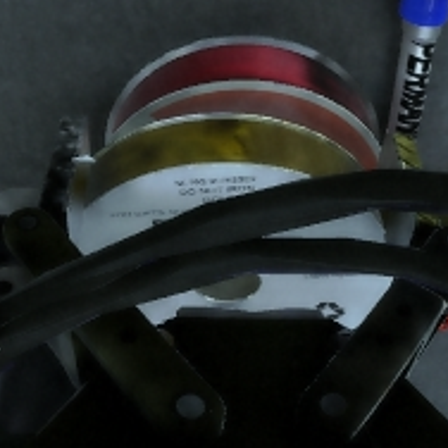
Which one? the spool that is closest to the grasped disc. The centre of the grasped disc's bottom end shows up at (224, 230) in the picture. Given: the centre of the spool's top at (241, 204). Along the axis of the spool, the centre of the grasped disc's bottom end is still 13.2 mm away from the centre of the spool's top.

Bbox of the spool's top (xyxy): [94, 84, 390, 293]
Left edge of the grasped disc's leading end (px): (69, 226)
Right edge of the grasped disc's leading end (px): (378, 229)
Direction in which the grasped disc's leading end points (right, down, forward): [0.01, -0.59, 0.80]
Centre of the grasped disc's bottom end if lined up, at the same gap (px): (241, 233)
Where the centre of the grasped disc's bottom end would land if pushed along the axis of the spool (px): (225, 201)
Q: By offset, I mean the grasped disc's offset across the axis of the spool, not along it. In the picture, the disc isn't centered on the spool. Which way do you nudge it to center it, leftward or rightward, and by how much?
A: Rightward, 5.5 mm
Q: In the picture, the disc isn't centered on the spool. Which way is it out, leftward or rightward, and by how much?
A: Leftward, 5.5 mm
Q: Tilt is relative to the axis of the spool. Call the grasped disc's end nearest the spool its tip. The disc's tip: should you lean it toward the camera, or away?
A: away
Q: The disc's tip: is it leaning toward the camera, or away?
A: toward
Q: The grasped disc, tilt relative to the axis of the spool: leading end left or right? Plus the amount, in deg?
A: Left, 0.9 degrees
